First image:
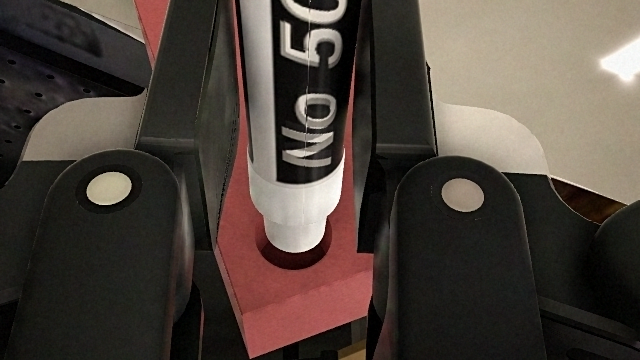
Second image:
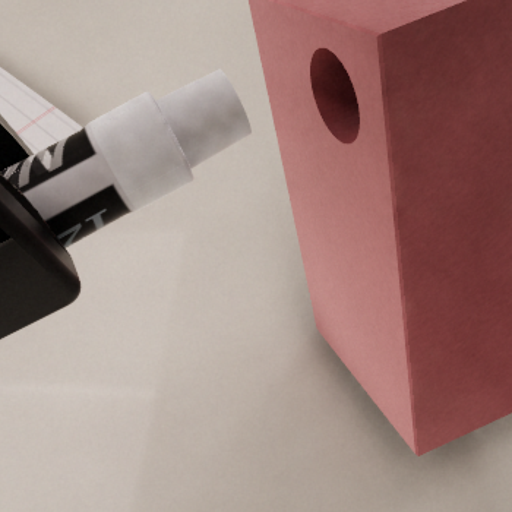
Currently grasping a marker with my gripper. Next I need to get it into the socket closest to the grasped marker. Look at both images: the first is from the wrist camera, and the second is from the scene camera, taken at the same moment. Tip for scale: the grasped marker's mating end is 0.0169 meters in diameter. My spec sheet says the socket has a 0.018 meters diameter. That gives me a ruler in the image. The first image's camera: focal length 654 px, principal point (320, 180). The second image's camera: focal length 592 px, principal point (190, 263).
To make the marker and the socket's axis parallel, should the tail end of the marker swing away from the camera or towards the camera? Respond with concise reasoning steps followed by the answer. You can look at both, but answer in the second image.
If it were straight, the marker would be seen about 75° from end-on
It's seen about 81° from end-on
Its tail end leans 81 - 75 = 6° away from the camera, so its leading end points towards the camera
Answer: towards
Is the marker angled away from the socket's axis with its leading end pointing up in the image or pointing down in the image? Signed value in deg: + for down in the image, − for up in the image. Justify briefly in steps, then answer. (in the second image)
Leading end at (234, 102)
30 mm back along its center line: (80, 185)
If it were straight, that would be at (69, 167)
The difference has a component of 20.7 px down in the image
At about 6.05 px/mm, that's 20.7 / 6.05 = 3.4 mm
Its tail end leans asin(3.4 / 30) = 7° that way, so its leading end points up in the image
Answer: -7
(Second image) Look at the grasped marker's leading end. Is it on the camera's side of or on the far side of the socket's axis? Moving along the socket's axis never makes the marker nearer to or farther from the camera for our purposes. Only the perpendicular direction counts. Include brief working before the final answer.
The second image: leading end at (234, 102), socket at (333, 97)
The first image: leading end at (294, 227), socket at (293, 233)
Let g be the gap along the axis, d the offset away from the second image's camera, and s the offset downward in the second image
s ≈ -5.5 mm
In the second image it looks 15.4 mm out along the axis: 0.92 g + 0.39 d + 0.01 s = 15.4
In the first image it looks 0.3 mm across the axis (right is positive): 0.71 d - 0.71 s = 0.3
Solving: g = 19.0 mm, d = -5.1 mm
Answer: camera's side
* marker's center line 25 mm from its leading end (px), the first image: (296, 144)
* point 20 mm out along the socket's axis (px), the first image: (294, 192)
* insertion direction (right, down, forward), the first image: [-0.04, 0.50, 0.87]
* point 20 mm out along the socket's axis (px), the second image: (234, 136)
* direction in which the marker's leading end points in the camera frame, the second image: [0.88, -0.47, -0.04]
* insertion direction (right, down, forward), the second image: [0.92, -0.38, 0.09]
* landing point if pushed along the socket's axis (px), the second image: (335, 62)
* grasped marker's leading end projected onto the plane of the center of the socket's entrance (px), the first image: (293, 263)
